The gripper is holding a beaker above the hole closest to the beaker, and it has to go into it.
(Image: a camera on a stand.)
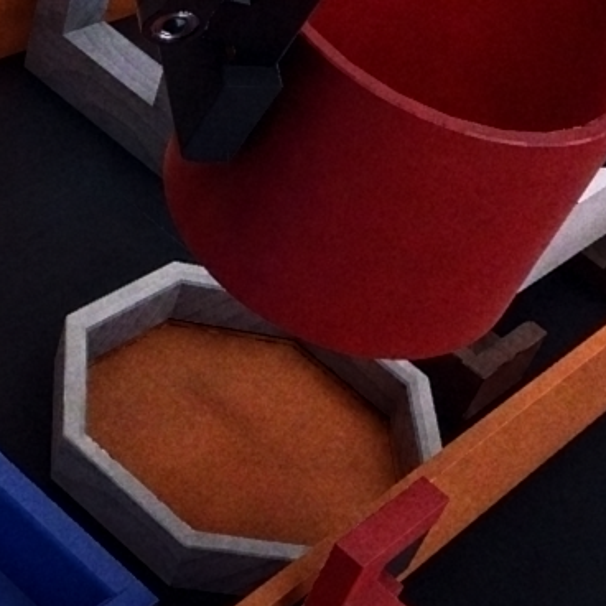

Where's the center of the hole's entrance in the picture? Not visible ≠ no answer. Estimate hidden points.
[259, 403]
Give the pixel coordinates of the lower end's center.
[343, 215]
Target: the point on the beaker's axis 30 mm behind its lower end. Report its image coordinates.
[421, 60]
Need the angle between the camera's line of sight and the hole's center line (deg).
48°
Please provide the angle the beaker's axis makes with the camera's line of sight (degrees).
50°
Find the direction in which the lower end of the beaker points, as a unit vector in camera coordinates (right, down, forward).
[-0.32, 0.56, 0.76]
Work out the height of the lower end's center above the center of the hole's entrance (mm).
42 mm
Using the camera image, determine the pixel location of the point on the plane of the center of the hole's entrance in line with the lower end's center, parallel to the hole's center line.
[263, 405]
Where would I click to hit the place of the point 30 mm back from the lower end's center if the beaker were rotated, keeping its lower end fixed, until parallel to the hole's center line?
[414, 44]
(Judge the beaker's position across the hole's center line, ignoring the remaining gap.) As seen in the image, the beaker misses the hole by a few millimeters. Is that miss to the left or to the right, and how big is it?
To the right, 1 mm
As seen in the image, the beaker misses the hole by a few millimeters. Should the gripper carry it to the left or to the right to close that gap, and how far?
To the left, 1 mm
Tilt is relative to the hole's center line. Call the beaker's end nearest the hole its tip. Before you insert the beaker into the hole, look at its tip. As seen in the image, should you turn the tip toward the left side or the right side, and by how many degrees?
The right side, 3 degrees
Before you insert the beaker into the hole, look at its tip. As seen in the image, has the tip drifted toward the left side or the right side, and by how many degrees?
The left side, 3 degrees
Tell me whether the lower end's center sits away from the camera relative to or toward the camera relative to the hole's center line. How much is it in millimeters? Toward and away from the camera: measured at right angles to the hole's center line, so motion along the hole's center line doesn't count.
0 mm
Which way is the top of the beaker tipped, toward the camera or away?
toward
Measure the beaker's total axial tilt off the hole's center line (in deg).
6°
